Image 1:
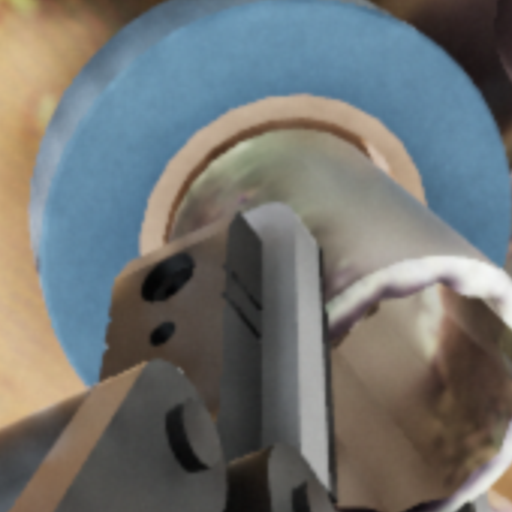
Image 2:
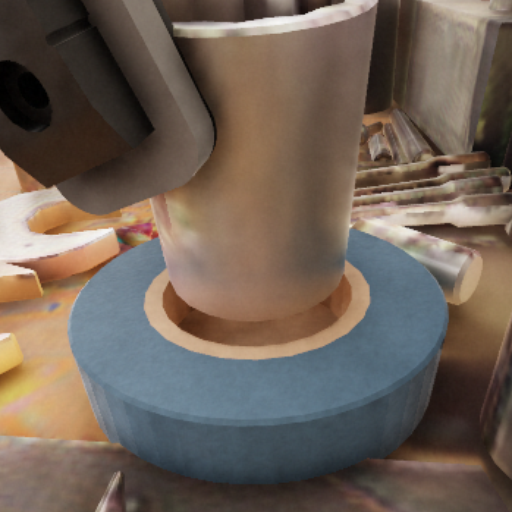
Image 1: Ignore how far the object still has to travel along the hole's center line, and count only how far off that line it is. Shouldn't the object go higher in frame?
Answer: No
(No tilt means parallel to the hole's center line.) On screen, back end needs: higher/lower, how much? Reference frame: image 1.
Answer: Higher, 4.8°
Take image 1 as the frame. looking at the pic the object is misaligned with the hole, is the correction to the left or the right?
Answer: to the right
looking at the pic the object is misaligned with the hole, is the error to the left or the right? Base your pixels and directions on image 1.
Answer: to the left
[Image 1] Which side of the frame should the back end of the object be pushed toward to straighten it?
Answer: Left
